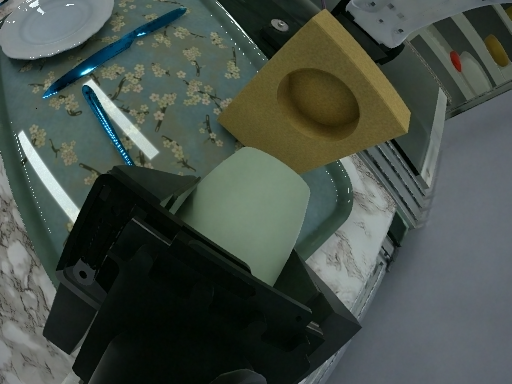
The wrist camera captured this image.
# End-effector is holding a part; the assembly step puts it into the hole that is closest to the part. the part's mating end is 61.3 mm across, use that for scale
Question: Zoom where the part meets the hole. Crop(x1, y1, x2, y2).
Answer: crop(150, 40, 400, 290)
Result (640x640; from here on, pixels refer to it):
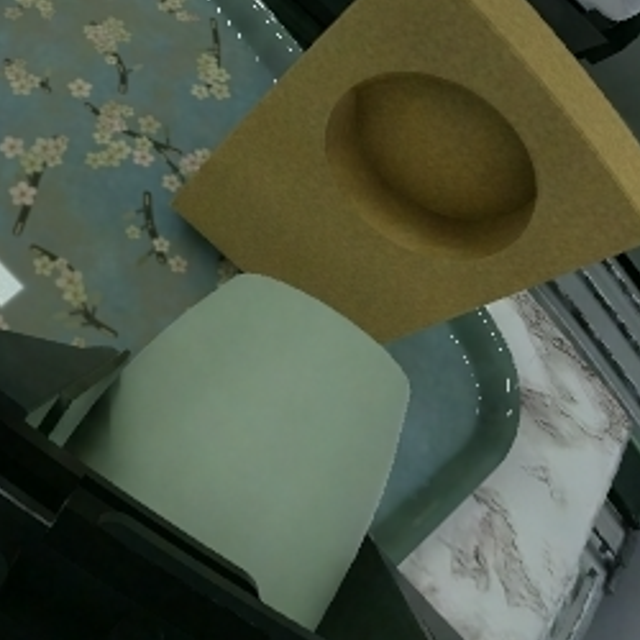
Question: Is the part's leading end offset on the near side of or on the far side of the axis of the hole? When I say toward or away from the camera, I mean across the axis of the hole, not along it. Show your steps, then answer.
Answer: Leading end at (321, 336), hole at (426, 173)
Gap along the axis ≈ 57.5 mm
Pushed straight in, it lands at (413, 195)
Its miss has a component of 25.6 px to the far side
Scale that way ≈ 2.61 px/mm
Offset = 25.6 / 2.61 = 9.8 mm
Answer: Far side
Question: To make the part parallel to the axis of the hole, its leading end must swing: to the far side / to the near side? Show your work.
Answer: If it were straight, the part would be seen about 57° from end-on
It's seen about 76° from end-on
Its tail end leans 76 - 57 = 19° to the far side, so its leading end points to the near side
Answer: Far side
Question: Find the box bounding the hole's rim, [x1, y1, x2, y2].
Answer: [325, 72, 536, 260]
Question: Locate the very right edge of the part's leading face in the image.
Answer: (408, 394)
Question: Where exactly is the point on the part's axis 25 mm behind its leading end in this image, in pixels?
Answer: (262, 424)
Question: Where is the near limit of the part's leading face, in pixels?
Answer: (338, 310)
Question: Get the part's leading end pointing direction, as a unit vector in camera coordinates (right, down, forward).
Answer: [0.55, -0.82, 0.14]
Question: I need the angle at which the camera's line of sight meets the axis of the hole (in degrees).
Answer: 41
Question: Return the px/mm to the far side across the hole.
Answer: 2.7
